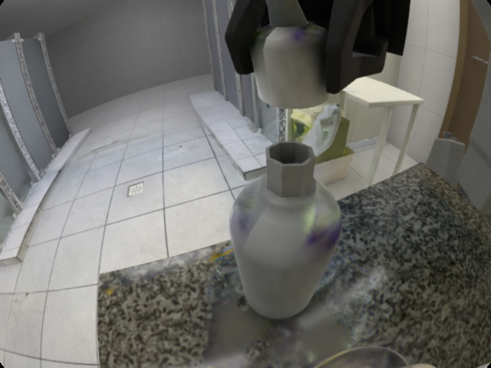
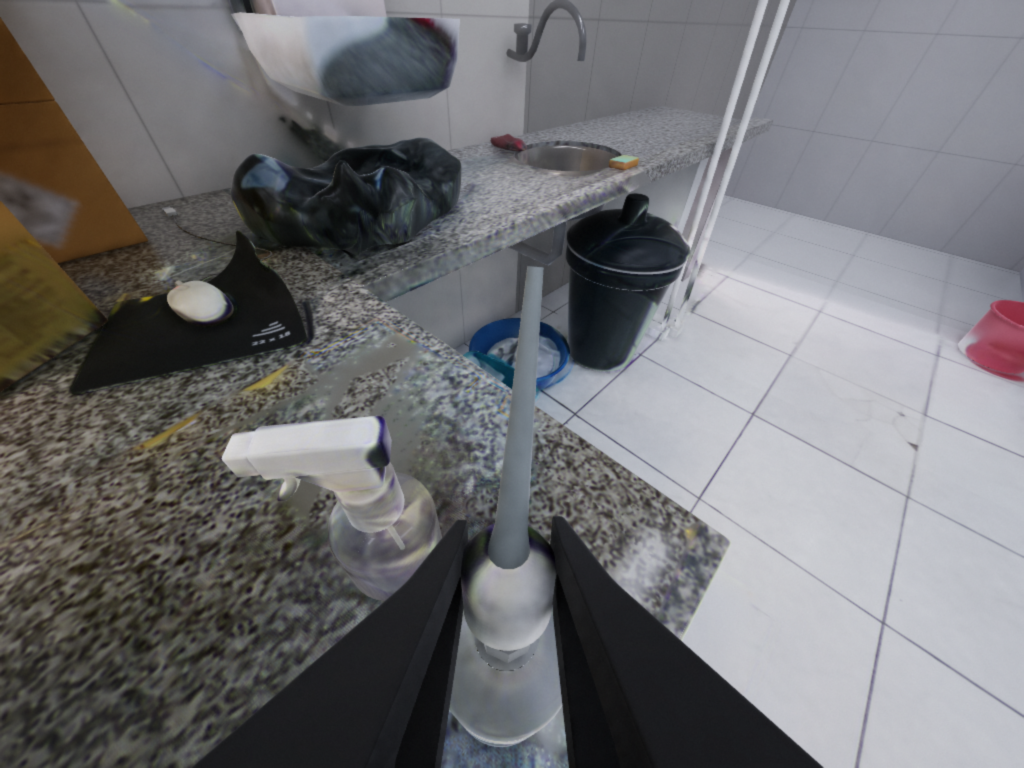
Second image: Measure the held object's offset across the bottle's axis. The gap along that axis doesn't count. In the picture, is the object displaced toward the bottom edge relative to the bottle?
Yes
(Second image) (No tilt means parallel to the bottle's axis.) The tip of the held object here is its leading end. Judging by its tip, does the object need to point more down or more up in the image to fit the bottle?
up
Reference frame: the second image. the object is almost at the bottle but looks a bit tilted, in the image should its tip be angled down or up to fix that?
its tip should be angled up.
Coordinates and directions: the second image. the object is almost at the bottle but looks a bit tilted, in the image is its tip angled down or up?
its tip is angled down.
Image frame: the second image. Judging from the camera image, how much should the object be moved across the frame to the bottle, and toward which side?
0.8 mm toward the right
